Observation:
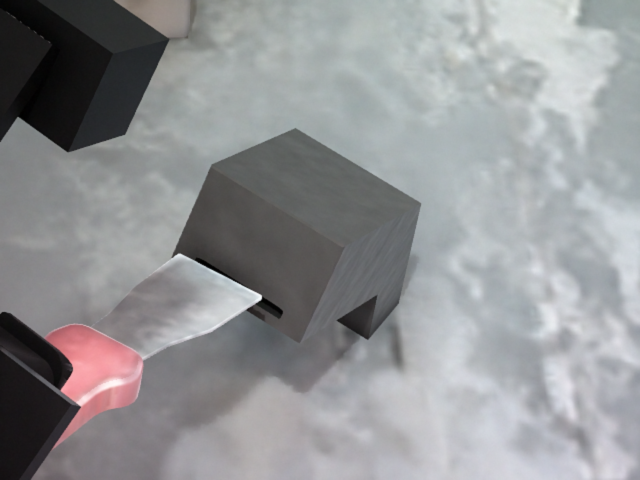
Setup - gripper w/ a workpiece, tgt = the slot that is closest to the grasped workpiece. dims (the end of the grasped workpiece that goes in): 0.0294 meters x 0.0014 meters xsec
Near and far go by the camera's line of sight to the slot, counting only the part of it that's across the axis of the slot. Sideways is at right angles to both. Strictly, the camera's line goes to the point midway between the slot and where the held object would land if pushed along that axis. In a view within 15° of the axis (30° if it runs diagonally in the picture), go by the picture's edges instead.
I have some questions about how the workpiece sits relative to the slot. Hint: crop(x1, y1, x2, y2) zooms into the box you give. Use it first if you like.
crop(40, 60, 400, 420)
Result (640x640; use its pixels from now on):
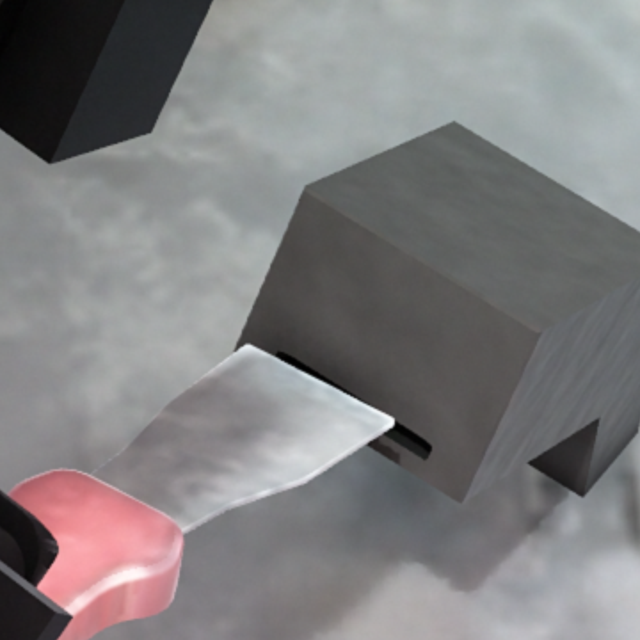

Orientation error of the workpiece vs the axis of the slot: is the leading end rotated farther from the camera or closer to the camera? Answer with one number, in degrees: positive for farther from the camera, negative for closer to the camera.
-9

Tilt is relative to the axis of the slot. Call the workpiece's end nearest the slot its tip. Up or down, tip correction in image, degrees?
Down 4°

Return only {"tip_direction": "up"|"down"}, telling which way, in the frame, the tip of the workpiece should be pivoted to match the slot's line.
{"tip_direction": "down"}

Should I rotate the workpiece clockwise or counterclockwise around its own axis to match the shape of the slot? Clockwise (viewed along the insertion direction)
clockwise

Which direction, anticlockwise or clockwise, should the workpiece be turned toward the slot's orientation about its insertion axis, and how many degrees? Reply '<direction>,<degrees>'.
clockwise,7

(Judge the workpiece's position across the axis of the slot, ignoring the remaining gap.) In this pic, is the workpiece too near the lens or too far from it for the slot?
Too near

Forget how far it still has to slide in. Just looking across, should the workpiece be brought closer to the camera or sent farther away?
farther away
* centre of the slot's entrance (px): (352, 404)
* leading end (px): (322, 382)
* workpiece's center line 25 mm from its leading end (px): (237, 441)
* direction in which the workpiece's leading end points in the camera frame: [0.49, -0.35, 0.79]
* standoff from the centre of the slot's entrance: 14.1 mm
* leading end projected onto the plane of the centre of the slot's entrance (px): (360, 362)
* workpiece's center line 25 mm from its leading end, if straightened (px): (249, 421)
